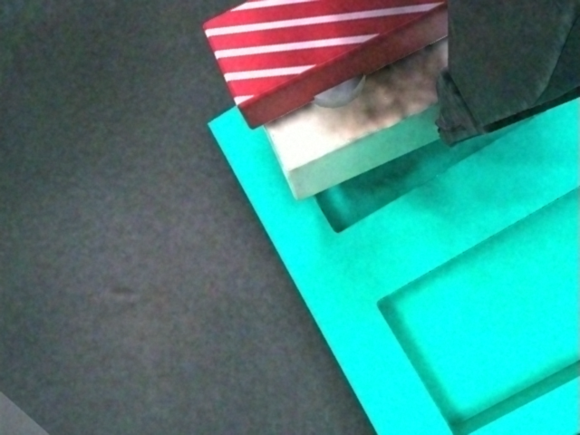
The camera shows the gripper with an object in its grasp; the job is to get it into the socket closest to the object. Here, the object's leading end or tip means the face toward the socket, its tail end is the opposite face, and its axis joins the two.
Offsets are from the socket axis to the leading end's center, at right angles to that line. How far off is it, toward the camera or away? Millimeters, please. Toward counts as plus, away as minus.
-0.9 mm
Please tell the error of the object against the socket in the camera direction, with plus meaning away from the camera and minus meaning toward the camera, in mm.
+0.9 mm
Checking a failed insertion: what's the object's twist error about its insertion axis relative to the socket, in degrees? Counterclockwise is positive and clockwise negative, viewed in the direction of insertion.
-6°
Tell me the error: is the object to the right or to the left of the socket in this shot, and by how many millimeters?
To the left, 4.3 millimeters
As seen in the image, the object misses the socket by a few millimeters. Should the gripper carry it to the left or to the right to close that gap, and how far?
To the right, 4.3 mm
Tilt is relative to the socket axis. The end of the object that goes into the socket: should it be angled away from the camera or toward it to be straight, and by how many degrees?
Away from the camera, 7°
